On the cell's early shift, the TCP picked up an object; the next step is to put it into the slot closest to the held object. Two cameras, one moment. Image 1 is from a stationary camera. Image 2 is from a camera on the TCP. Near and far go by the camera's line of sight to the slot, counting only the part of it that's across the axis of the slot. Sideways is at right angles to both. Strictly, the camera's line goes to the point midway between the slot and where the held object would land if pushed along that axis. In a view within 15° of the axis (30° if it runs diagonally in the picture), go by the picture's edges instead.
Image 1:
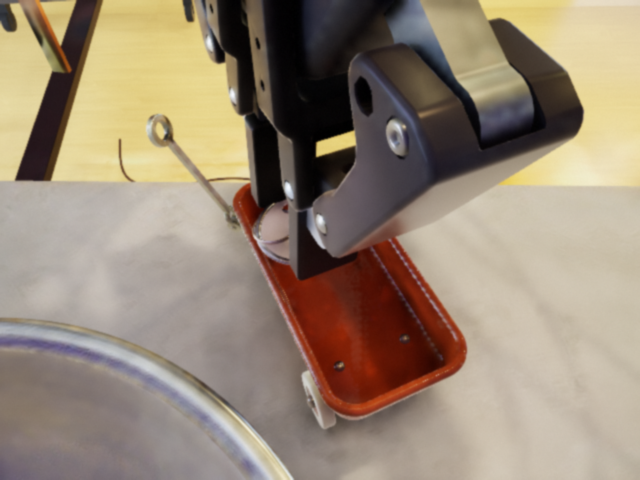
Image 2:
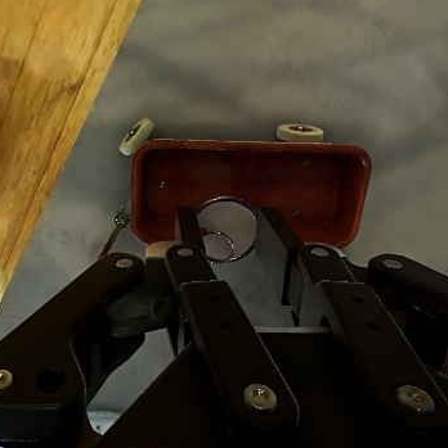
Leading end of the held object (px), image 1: x=299, y=228
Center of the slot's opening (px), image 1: x=338, y=264
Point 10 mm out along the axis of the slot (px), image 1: x=339, y=248
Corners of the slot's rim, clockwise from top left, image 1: x=234, y=192, x=336, y=158, x=469, y=355, x=341, y=413
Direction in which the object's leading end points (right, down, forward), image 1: [0.04, 0.57, 0.82]
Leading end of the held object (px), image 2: x=221, y=229
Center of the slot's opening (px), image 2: x=248, y=198
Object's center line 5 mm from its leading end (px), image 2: x=223, y=235
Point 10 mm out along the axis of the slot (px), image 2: x=253, y=208
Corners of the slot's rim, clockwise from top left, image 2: x=138, y=147, x=370, y=153, x=349, y=246, x=137, y=241
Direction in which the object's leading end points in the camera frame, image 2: [0.00, -0.38, 0.93]
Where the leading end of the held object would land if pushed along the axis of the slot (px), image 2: x=217, y=217
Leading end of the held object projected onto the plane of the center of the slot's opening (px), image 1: x=300, y=247
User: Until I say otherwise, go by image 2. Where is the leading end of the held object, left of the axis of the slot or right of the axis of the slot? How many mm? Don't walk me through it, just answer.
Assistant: Left, 15.4 mm
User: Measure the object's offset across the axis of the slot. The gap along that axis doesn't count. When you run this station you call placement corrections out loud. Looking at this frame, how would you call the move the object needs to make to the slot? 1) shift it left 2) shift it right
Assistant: 2
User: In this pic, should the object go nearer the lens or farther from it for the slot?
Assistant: Nearer
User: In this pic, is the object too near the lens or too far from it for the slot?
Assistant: Too far
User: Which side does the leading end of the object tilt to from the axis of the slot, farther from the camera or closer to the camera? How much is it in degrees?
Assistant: Closer, 2 degrees
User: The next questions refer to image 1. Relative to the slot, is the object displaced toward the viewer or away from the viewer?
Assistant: Away from the viewer
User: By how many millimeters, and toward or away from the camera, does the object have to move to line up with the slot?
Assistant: 7.9 mm toward the camera.
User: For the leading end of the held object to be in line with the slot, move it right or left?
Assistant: Right
